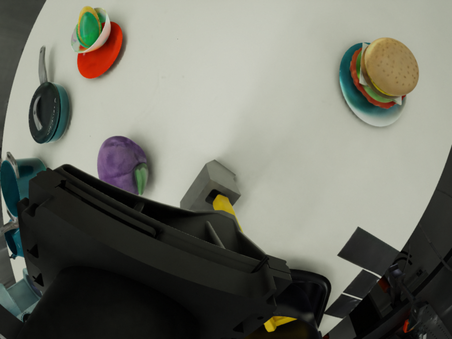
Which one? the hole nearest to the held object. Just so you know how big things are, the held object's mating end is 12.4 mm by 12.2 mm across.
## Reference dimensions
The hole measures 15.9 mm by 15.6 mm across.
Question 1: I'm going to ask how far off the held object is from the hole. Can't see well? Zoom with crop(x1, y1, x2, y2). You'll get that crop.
crop(160, 150, 260, 250)
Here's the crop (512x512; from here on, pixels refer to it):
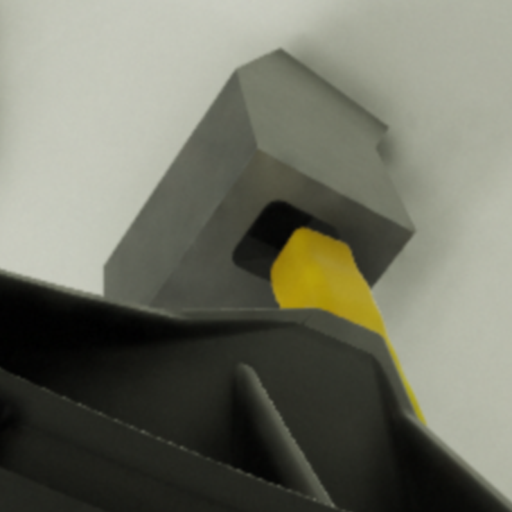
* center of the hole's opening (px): (285, 246)
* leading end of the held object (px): (308, 253)
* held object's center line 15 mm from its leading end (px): (324, 301)
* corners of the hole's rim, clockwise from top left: (273, 194), (345, 232), (297, 295), (225, 260)
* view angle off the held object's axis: 34.3°
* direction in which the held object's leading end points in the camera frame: [-0.21, -0.41, 0.89]
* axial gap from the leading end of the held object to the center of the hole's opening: 1.8 mm
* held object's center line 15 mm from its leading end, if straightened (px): (323, 301)
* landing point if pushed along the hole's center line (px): (306, 248)

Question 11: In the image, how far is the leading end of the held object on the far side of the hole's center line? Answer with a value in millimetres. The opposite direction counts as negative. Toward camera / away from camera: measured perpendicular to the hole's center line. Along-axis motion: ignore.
1.6

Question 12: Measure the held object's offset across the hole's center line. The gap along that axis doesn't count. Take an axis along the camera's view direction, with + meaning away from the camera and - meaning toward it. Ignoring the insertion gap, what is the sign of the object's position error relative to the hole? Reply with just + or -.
+

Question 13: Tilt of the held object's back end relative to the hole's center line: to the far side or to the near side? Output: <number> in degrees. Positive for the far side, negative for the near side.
0.5

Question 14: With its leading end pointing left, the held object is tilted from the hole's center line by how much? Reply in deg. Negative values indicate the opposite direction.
1.0

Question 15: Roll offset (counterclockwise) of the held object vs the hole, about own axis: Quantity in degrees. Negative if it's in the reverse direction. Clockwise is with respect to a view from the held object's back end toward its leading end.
5.1
